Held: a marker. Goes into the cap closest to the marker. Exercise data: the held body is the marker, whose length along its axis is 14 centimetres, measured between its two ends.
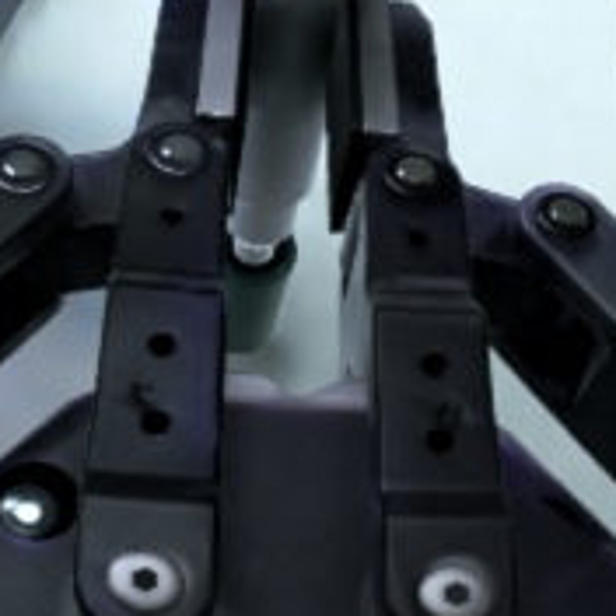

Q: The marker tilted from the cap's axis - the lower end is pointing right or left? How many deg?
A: 1 degree right
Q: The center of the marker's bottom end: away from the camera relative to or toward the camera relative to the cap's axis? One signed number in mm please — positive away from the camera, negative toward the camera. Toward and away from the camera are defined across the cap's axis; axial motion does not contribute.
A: -6.1
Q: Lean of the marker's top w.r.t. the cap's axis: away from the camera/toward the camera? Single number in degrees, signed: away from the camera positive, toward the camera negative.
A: 0
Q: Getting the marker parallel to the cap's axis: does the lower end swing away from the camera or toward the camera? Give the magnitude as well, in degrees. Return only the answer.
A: 0 degrees
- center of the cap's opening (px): (254, 246)
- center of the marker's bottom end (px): (251, 261)
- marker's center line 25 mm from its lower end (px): (264, 187)
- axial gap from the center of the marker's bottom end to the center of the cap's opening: 3.5 mm
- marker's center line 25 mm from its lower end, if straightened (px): (265, 187)
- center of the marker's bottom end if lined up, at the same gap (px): (256, 237)
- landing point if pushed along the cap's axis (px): (250, 270)
